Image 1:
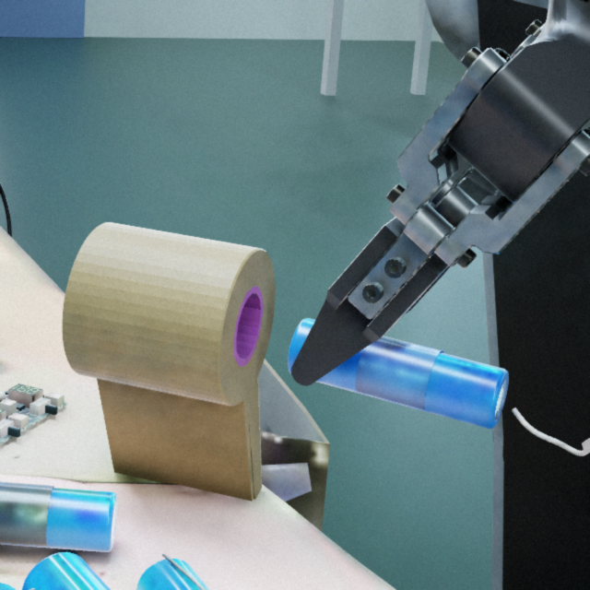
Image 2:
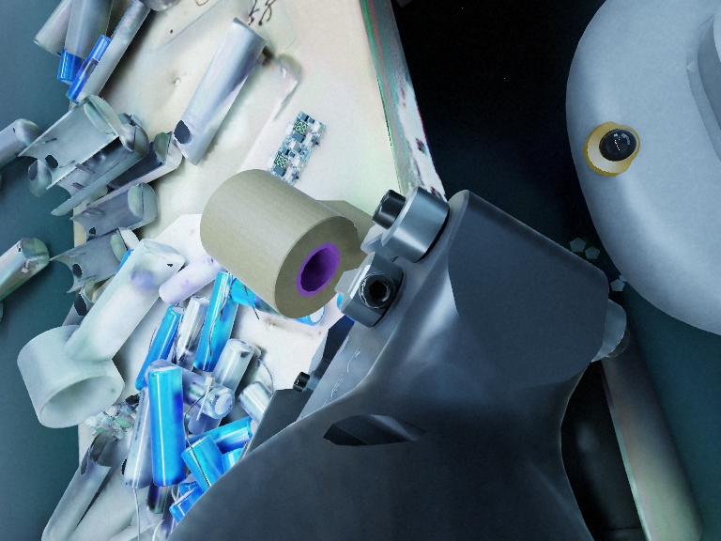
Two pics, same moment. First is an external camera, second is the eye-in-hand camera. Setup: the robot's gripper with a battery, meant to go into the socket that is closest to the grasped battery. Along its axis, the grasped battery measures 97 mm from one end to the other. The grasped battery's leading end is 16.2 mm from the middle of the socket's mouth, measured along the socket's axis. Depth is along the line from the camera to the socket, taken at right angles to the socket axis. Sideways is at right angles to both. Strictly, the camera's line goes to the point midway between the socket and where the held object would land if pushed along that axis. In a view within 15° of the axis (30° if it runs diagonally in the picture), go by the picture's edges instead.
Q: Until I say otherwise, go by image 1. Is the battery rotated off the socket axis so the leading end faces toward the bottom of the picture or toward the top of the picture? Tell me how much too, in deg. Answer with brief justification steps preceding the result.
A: Leading end at (297,345)
50 mm back along its center line: (455,387)
If it were straight, that would be at (458,376)
The difference has a component of 11.5 px toward the bottom of the picture
At about 3.41 px/mm, that's 11.5 / 3.41 = 3.4 mm
Its tail end leans asin(3.4 / 50) = 4° that way, so its leading end points toward the top of the picture
Final answer: Up, 4 degrees

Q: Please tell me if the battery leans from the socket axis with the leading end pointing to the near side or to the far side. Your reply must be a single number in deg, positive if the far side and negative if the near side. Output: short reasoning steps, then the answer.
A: If it were straight, the battery would be seen about 74° from end-on
It's seen about 73° from end-on
Its tail end leans 74 - 73 = 1° to the near side, so its leading end points to the far side
Final answer: 1

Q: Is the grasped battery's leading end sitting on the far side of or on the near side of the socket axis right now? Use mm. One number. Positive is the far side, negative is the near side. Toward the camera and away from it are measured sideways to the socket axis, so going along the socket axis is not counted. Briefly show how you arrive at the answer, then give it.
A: Image 1: leading end at (297,345), socket at (248,327)
Image 2: leading end at (350,290), socket at (319,269)
Let g be the gap along the axis, d the offset away from image 1's camera, and s the offset downward in image 1
s ≈ 2.7 mm
In image 1 it looks 15.6 mm out along the axis: 0.95 g + 0.31 d = 15.6
In image 2 it looks -0.3 mm across the axis (down is positive): -0.99 d + 0.12 s = -0.3
Solving: g = 16.2 mm, d = 0.6 mm
Final answer: 0.6

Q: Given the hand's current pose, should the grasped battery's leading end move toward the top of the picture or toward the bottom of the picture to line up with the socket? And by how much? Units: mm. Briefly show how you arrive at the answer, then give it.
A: Leading end at (297,345), socket at (248,327)
Gap along the axis ≈ 16.2 mm
Pushed straight in, it lands at (247,336)
Its miss has a component of 8.8 px toward the bottom of the picture
Scale that way ≈ 3.27 px/mm
Offset = 8.8 / 3.27 = 2.7 mm
Final answer: Up, 2.7 mm
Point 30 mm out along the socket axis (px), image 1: (342,345)
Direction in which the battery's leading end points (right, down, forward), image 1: [-0.92, -0.24, 0.30]
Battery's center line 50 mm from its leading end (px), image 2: (451,366)
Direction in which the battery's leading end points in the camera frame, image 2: [-0.74, -0.53, 0.42]
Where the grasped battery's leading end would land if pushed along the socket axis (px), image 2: (323,271)
